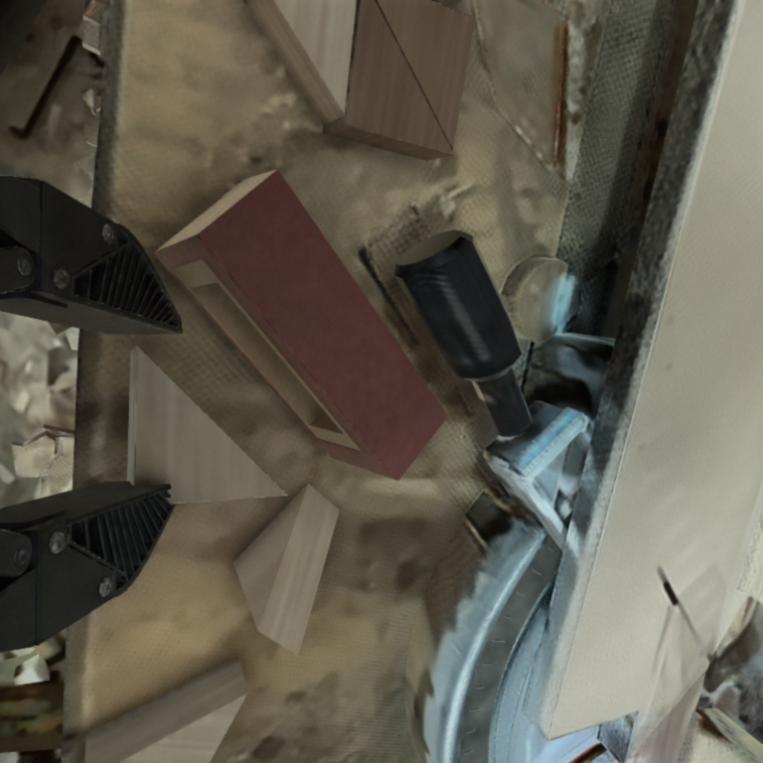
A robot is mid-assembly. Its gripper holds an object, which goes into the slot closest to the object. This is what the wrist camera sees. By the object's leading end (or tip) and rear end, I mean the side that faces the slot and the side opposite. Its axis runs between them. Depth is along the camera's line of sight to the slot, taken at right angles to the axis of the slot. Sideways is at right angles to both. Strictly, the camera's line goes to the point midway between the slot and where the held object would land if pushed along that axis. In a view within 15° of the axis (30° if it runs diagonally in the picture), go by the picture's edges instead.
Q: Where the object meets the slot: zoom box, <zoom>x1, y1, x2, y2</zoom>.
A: <zoom>40, 90, 460, 510</zoom>
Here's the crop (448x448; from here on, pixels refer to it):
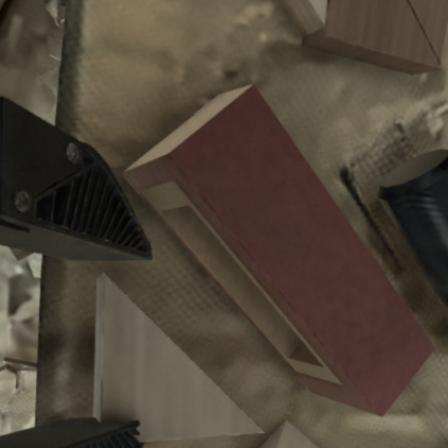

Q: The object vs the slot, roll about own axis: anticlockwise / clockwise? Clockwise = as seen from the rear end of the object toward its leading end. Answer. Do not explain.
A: anticlockwise

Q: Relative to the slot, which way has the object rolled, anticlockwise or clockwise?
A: anticlockwise

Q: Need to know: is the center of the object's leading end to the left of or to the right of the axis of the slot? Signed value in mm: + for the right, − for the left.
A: 0

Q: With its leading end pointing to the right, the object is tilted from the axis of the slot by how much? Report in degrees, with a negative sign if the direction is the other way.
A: 1.0

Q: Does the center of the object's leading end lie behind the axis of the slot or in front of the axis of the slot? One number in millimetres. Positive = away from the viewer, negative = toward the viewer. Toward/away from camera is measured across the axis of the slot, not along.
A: -3

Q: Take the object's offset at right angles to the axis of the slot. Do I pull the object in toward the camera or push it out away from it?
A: Push it out away from the camera, 3 mm.

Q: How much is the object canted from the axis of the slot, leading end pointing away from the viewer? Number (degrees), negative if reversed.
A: -1.1
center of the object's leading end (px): (181, 356)
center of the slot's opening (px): (244, 291)
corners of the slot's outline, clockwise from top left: (160, 210), (189, 205), (324, 367), (287, 357)
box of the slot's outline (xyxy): [160, 205, 324, 367]
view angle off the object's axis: 82.7 degrees
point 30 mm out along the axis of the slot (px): (183, 353)
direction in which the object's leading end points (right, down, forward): [0.62, -0.69, 0.38]
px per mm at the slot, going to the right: 2.9

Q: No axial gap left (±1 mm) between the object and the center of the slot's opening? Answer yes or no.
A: no
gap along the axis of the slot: 31 mm
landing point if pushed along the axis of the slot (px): (246, 290)
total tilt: 1.5 degrees
